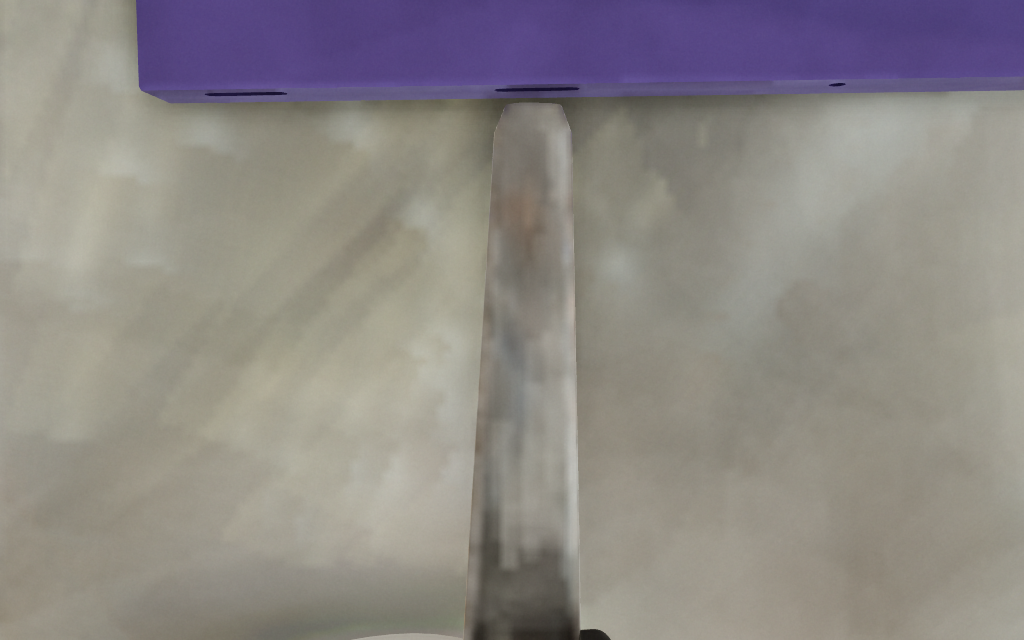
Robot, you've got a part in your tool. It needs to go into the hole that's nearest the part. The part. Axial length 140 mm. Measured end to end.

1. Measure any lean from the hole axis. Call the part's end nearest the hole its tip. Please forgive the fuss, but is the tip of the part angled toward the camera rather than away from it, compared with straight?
No
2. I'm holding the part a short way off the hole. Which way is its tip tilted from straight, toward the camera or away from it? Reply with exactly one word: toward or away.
away
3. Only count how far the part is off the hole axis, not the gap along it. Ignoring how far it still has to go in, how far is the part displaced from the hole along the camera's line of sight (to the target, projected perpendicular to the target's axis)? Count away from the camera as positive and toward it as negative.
-2 mm
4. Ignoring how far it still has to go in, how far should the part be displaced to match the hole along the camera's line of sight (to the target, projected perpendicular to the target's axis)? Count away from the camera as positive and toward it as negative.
+2 mm
